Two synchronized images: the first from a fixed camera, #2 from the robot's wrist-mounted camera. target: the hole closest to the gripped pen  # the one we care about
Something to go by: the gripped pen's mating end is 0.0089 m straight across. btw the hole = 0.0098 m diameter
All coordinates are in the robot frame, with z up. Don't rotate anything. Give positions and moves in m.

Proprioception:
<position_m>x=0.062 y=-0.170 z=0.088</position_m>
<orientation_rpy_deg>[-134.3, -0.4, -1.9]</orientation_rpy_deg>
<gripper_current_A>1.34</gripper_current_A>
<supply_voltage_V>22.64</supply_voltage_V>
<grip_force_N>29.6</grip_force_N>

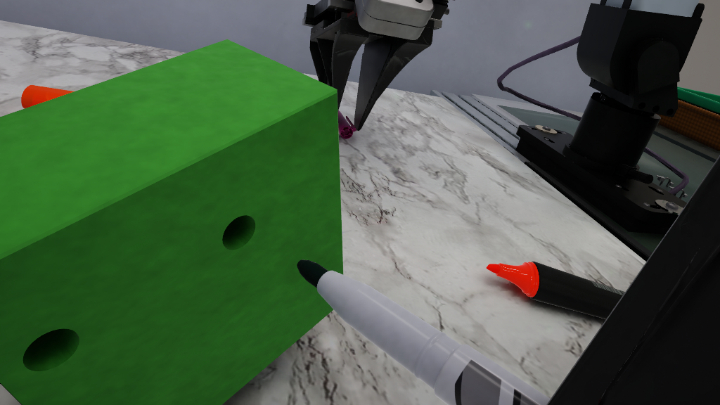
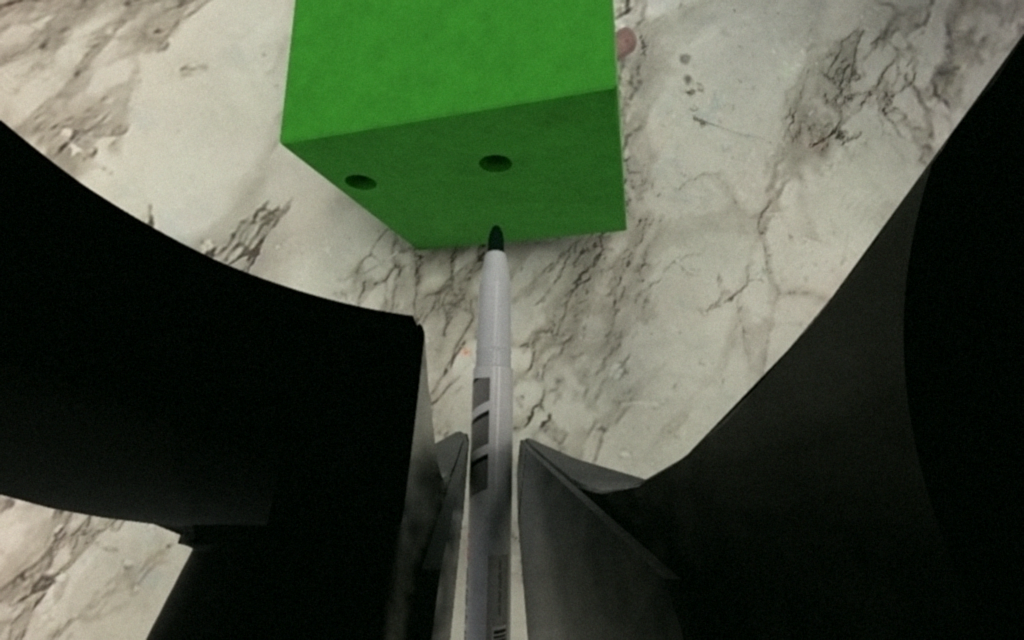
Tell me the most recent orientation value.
[-134.3, -0.4, -1.9]
